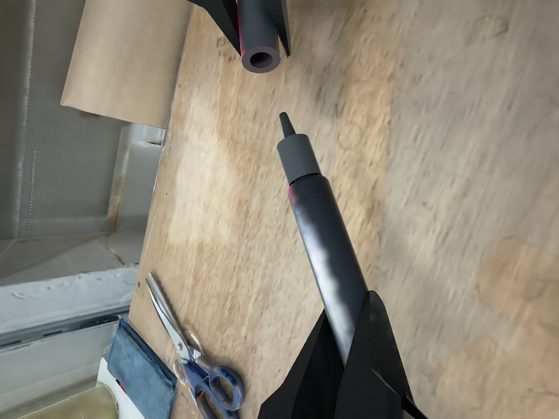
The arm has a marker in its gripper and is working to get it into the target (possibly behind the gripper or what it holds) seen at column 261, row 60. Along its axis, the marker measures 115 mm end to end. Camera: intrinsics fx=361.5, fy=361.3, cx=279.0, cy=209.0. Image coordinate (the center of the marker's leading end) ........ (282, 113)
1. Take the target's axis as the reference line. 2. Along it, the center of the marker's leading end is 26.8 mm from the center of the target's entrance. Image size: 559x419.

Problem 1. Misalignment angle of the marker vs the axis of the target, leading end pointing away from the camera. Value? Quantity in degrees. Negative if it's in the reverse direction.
+1
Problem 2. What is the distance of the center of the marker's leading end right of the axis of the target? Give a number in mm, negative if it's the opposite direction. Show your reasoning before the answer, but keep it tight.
Leading end at (282, 113), target at (261, 60)
Gap along the axis ≈ 26.8 mm
Pushed straight in, it lands at (275, 52)
Its miss has a component of 15.3 px right
Scale that way ≈ 2.6 px/mm
Offset = 15.3 / 2.6 = 5.9 mm
Answer: +5.9
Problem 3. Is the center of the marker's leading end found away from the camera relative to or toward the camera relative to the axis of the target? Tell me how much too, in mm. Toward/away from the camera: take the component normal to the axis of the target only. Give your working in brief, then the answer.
Leading end at (282, 113), target at (261, 60)
Gap along the axis ≈ 26.8 mm
Pushed straight in, it lands at (275, 52)
Its miss has a component of 6.5 px toward the camera
Scale that way ≈ 1.81 px/mm
Offset = 6.5 / 1.81 = 3.6 mm
Answer: 3.6 mm toward
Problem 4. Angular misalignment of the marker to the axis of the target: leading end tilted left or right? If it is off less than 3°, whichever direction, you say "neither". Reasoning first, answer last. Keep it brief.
Leading end at (282, 113)
50 mm back along its center line: (327, 244)
If it were straight, that would be at (297, 251)
The difference has a component of 30.0 px right
At about 3.16 px/mm, that's 30.0 / 3.16 = 9.5 mm
Its tail end leans asin(9.5 / 50) = 11° that way, so its leading end points left
Answer: Left
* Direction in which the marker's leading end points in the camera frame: [-0.28, -0.91, 0.31]
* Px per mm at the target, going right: 2.6
